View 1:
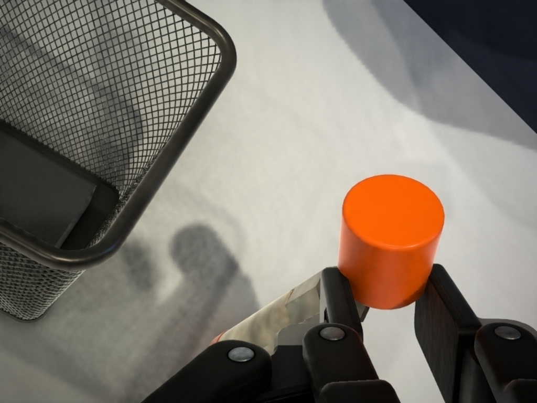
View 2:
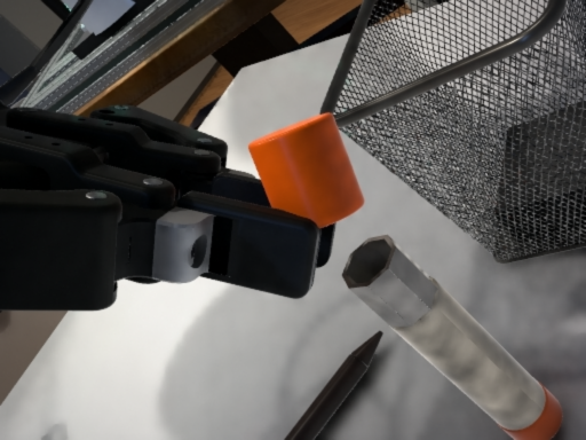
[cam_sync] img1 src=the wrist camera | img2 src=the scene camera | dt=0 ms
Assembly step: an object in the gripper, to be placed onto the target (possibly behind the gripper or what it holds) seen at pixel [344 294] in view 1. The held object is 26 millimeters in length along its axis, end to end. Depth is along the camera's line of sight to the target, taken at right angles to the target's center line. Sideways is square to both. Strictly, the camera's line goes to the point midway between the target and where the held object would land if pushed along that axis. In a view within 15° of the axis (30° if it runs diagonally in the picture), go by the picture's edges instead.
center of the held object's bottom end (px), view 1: (382, 273)
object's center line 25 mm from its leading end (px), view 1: (392, 212)
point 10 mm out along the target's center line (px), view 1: (362, 284)
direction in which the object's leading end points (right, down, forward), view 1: [0.03, 0.67, 0.74]
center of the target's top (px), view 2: (368, 261)
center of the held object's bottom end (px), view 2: (323, 218)
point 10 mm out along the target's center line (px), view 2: (346, 240)
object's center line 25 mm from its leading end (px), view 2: (291, 133)
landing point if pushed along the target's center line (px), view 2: (367, 261)
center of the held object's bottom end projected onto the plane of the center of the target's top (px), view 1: (344, 294)
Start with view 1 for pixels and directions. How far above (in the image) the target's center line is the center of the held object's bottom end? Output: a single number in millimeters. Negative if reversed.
0.0
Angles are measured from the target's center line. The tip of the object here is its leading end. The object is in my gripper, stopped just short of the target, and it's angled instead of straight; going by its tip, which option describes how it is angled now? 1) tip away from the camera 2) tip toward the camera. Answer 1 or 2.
1
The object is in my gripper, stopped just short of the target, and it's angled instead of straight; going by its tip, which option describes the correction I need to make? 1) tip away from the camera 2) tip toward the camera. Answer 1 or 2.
2
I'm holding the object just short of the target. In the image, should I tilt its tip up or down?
Up
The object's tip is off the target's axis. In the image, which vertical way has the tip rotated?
Down
